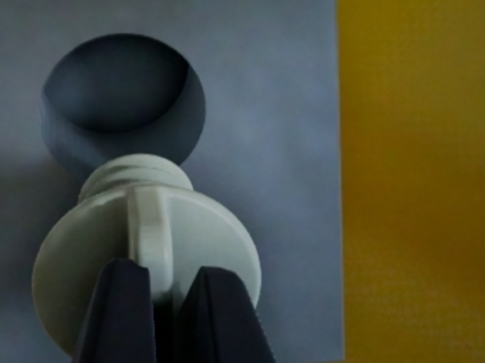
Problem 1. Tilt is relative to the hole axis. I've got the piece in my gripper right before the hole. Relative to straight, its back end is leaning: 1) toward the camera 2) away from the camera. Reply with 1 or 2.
2
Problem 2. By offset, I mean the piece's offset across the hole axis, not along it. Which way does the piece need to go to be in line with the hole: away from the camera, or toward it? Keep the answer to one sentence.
It needs to go toward the camera.
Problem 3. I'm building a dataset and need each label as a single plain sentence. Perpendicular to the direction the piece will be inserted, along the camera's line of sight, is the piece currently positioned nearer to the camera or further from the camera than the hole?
It is positioned further from the camera.
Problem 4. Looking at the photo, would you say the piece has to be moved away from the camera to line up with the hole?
No
